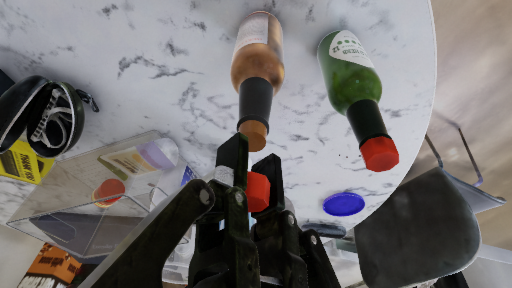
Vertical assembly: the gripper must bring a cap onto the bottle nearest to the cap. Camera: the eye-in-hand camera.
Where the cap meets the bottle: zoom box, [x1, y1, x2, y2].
[180, 100, 310, 230]
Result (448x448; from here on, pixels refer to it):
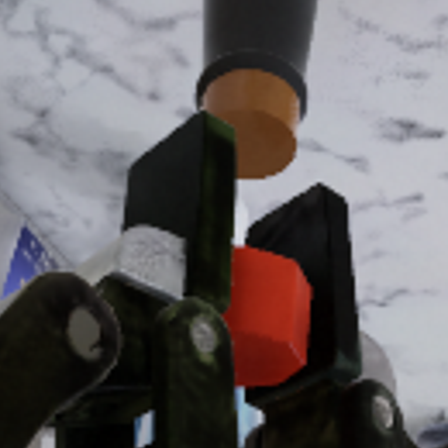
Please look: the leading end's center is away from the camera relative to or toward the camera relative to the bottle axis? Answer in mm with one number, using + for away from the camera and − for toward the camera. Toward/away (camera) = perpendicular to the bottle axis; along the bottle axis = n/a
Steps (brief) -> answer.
Leading end at (237, 282), bottle at (247, 146)
Gap along the axis ≈ 36.7 mm
Pushed straight on, it lands at (249, 130)
Its miss has a component of 15.3 px toward the camera
Scale that way ≈ 3.57 px/mm
Offset = 15.3 / 3.57 = 4.3 mm
So: -4.3
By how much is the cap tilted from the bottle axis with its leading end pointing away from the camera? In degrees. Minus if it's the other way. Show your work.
If it were straight, the cap would be seen about 54° from end-on
It's seen about 62° from end-on
Its rear end leans 62 - 54 = 8° away from the camera, so its leading end points toward the camera
So: -8
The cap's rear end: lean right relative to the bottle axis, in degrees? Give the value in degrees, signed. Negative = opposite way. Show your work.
Leading end at (237, 282)
10 mm back along its center line: (234, 337)
If it were straight, that would be at (233, 333)
The difference has a component of 0.8 px right
At about 6.21 px/mm, that's 0.8 / 6.21 = 0.1 mm
Its rear end leans asin(0.1 / 10) = 1° that way, so its leading end points left
So: 1
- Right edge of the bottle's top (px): (297, 150)
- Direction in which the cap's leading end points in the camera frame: [0.04, -0.80, 0.60]
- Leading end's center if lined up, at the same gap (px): (234, 296)
